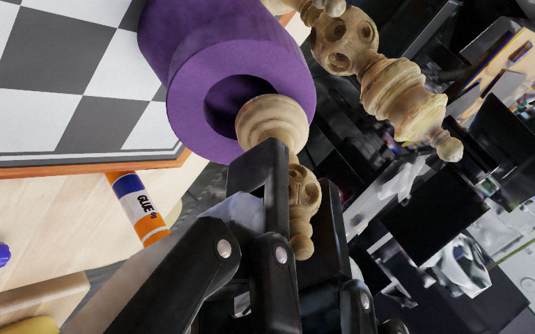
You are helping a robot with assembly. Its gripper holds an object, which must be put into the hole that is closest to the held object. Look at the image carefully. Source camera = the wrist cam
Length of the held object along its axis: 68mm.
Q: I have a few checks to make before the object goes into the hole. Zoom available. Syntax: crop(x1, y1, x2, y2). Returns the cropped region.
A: crop(160, 14, 480, 334)
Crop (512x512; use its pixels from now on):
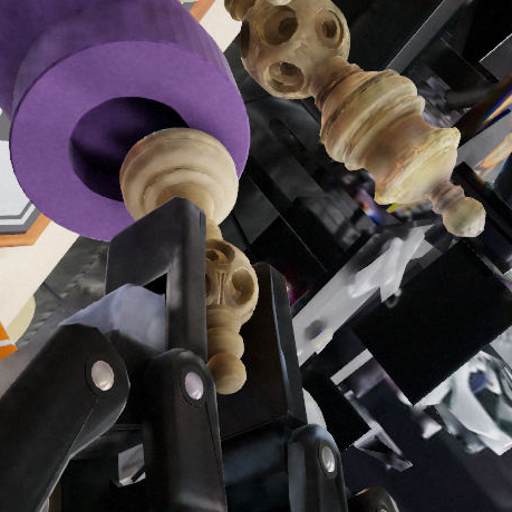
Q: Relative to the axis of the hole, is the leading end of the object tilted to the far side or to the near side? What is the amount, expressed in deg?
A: far side, 1°
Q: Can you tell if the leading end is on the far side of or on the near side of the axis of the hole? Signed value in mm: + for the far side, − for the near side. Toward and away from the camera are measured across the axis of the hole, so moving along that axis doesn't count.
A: 8
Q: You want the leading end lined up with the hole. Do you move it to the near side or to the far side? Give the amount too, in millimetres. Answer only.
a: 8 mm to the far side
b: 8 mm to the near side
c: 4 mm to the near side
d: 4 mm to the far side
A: b
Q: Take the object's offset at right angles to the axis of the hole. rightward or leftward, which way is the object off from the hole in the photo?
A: rightward
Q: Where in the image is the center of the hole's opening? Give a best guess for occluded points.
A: (132, 152)
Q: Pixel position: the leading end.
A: (177, 173)
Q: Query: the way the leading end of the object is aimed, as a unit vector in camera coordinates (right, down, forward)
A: [-0.12, -0.63, 0.76]
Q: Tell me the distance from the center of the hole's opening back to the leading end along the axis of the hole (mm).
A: 2 mm
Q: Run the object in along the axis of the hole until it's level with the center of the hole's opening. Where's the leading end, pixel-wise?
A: (176, 170)
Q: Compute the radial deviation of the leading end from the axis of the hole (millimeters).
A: 13 mm
